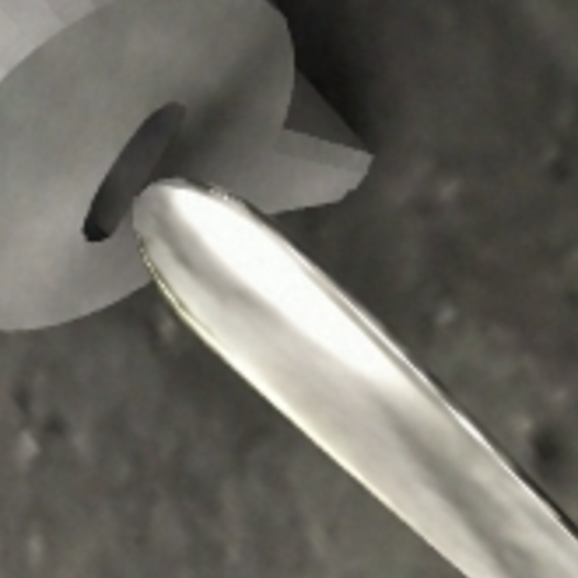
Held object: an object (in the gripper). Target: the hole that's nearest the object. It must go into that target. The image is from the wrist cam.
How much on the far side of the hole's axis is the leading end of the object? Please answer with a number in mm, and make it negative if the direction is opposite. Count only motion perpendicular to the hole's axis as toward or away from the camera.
2
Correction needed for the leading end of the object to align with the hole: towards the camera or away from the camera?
Towards
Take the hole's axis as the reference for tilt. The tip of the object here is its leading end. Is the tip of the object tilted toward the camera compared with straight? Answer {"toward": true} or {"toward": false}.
{"toward": false}
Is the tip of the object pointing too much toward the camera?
No
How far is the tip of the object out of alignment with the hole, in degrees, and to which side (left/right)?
4 degrees, left
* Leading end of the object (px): x=143, y=199
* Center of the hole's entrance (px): x=127, y=175
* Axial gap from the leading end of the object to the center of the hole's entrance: 1 mm
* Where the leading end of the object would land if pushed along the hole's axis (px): x=133, y=188
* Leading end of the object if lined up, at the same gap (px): x=138, y=186
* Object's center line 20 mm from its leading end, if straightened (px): x=321, y=386
